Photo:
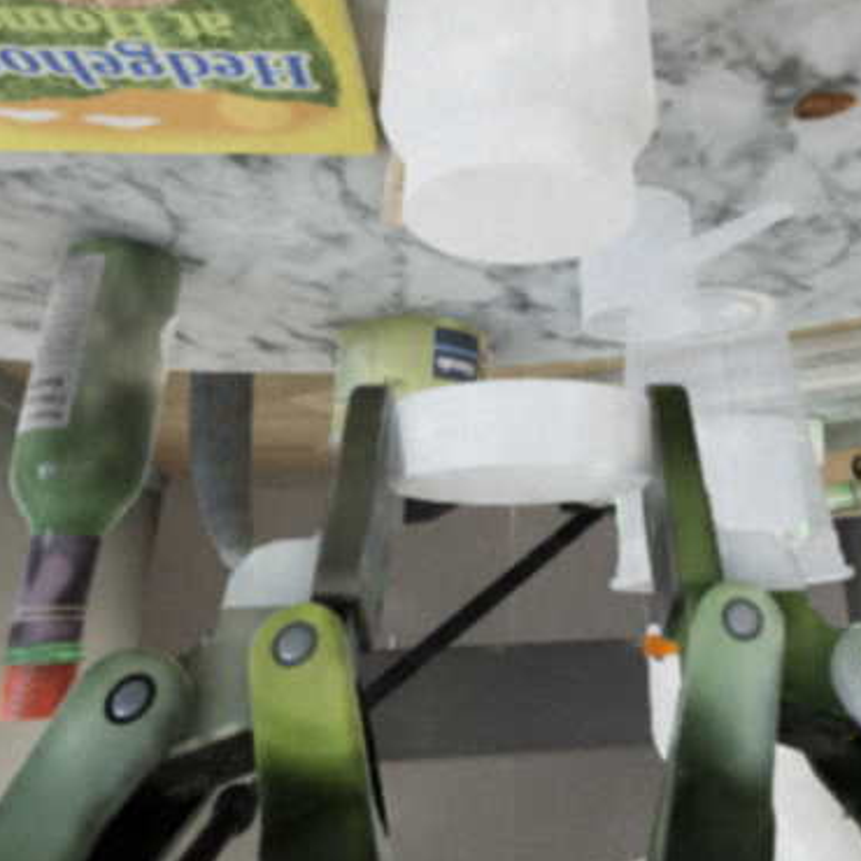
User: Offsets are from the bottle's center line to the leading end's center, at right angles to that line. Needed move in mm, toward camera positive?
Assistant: 16.6 mm

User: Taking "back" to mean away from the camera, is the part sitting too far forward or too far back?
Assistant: too far back
